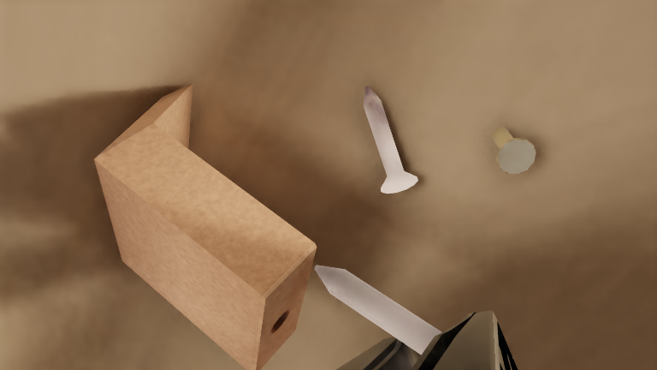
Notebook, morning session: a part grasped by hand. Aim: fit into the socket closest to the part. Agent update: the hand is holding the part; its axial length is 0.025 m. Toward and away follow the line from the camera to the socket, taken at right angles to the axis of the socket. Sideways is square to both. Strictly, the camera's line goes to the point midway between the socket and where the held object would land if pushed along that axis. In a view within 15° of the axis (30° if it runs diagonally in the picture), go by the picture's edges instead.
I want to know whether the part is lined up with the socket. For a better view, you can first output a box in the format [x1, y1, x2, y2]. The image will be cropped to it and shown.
[170, 30, 510, 370]
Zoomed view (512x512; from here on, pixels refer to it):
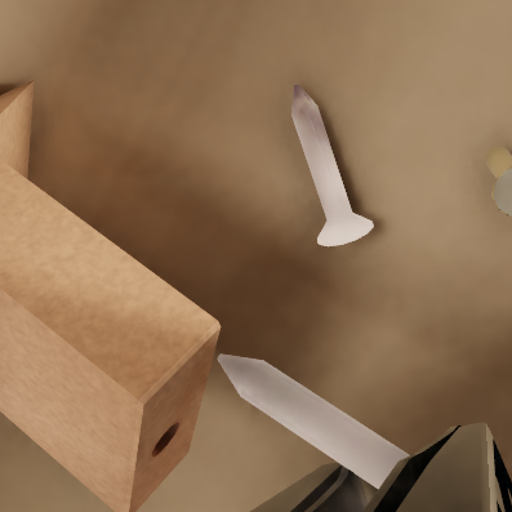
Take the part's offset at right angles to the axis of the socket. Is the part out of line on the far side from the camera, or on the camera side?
On the camera side, 14.1 mm.
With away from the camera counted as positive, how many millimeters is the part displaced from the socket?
-14.1 mm
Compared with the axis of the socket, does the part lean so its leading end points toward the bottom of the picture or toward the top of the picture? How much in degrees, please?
down, 3°
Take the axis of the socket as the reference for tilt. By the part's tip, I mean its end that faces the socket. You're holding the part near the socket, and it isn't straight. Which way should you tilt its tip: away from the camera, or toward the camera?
toward
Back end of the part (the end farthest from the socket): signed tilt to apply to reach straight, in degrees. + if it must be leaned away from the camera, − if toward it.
4°
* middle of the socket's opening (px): (165, 439)
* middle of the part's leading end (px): (219, 356)
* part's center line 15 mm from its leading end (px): (345, 439)
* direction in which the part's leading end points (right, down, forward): [-0.81, -0.48, 0.34]
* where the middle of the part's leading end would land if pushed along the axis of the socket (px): (202, 343)
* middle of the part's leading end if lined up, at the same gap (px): (180, 451)
